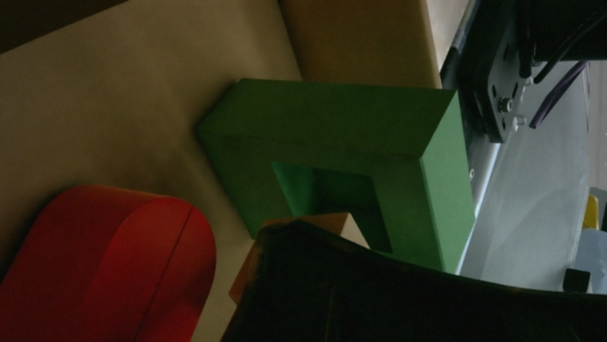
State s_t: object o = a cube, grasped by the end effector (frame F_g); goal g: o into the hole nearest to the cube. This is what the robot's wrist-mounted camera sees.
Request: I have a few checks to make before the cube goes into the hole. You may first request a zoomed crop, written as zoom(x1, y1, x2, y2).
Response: zoom(260, 110, 490, 340)
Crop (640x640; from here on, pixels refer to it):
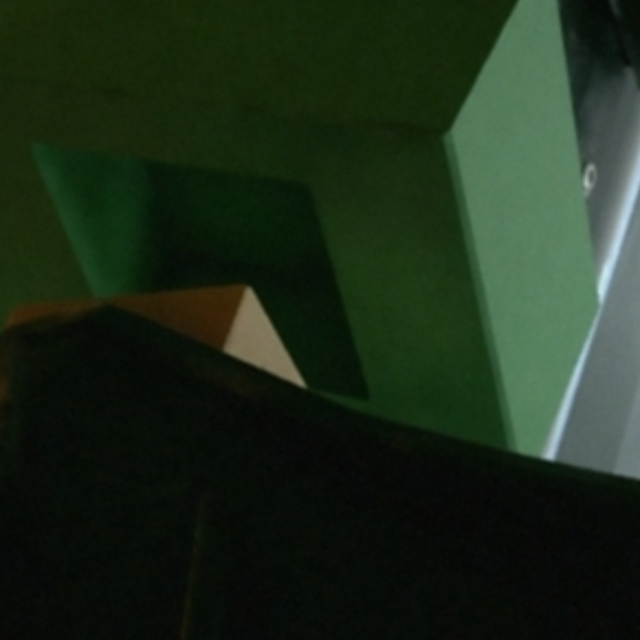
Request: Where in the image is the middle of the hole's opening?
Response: (201, 273)
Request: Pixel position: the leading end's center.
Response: (182, 383)
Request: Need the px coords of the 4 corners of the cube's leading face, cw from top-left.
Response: (12, 302), (250, 280), (353, 464), (126, 470)
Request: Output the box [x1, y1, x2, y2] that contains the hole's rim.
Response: [27, 142, 371, 402]
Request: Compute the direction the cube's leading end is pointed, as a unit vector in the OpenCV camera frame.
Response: [0.32, -0.67, 0.67]
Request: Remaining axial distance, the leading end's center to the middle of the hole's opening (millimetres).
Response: 12.5 mm
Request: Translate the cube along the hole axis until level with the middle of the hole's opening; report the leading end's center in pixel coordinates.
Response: (229, 304)
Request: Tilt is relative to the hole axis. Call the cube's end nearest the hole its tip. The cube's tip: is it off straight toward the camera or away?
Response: Away, by 6°.
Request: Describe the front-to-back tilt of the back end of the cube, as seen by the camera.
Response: Leaning toward the camera
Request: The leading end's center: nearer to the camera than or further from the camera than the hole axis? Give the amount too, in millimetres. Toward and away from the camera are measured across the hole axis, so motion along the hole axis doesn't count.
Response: Further, 2.5 mm
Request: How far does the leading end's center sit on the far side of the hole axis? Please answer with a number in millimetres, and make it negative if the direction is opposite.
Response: +2.5
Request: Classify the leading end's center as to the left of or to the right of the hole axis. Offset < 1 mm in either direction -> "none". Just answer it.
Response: Right
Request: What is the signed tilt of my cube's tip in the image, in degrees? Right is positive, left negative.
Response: -7°
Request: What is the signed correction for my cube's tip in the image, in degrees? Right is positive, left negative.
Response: 7°
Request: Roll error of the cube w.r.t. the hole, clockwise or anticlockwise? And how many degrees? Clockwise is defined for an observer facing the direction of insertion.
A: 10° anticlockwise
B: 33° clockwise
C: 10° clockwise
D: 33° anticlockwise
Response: A
